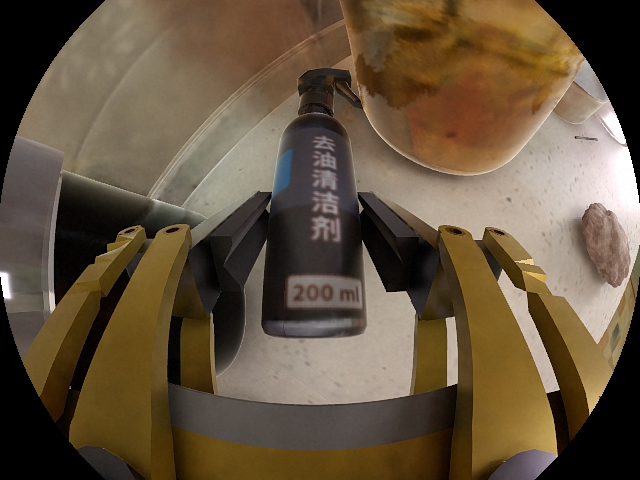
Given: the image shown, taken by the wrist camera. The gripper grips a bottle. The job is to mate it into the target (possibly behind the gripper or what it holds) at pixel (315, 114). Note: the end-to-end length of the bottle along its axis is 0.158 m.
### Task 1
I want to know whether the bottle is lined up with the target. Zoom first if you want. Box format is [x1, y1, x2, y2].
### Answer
[230, 80, 370, 220]
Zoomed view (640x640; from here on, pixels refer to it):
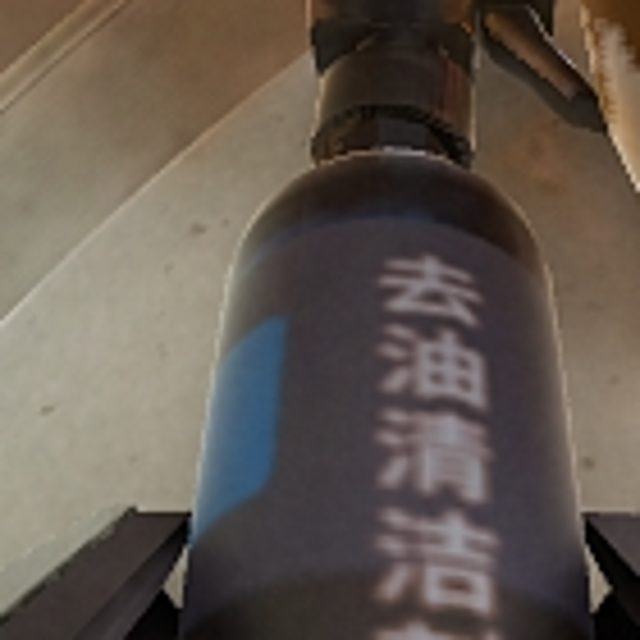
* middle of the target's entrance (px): (392, 156)
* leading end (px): (390, 163)
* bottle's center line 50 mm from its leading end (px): (387, 358)
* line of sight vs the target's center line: 51 degrees
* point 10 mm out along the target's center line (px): (388, 197)
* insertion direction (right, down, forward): [0.06, -0.99, 0.12]
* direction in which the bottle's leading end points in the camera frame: [-0.01, -0.92, 0.39]
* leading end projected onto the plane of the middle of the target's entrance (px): (392, 142)
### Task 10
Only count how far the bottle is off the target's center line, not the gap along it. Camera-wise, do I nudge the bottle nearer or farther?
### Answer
farther
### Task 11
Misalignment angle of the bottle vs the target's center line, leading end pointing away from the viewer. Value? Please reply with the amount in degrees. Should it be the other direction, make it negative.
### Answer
16
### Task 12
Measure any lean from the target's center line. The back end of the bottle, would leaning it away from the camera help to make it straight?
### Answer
Yes
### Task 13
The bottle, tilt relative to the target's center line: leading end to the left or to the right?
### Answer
left
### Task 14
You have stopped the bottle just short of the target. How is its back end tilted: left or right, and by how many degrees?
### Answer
Right, 3°
